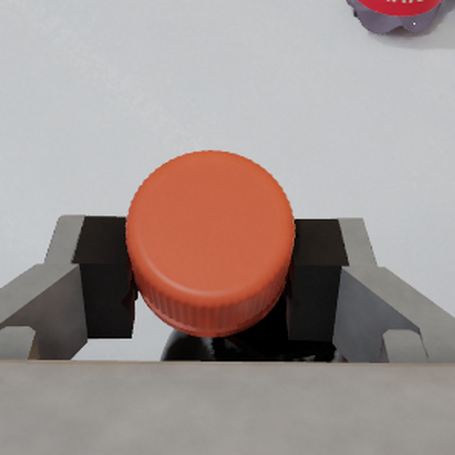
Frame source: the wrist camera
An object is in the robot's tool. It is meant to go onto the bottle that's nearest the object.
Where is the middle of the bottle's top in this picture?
[277, 304]
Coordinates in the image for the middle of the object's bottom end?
[211, 260]
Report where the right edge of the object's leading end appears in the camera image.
[288, 262]
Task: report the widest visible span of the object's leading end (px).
154
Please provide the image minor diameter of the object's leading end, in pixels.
147
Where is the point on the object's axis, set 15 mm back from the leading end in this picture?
[210, 234]
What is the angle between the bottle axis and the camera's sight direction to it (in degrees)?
24
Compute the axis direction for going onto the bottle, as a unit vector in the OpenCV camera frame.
[0.03, 0.55, 0.84]
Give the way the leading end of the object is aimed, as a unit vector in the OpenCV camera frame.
[0.00, 0.41, 0.91]
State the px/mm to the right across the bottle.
5.0
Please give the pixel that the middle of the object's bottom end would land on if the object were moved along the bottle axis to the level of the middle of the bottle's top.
[212, 278]
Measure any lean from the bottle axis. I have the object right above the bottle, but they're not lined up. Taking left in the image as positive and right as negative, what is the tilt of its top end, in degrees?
-2°
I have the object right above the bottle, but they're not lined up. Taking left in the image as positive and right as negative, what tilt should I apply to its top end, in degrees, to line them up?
2°
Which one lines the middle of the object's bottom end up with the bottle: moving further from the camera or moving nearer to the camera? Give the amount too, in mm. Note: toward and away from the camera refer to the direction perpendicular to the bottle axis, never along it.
6 mm nearer
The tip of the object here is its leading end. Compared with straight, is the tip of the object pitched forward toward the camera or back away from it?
The tip is pitched back away from the camera.
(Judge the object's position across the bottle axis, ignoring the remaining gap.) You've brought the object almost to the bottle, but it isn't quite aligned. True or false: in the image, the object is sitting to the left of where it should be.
True
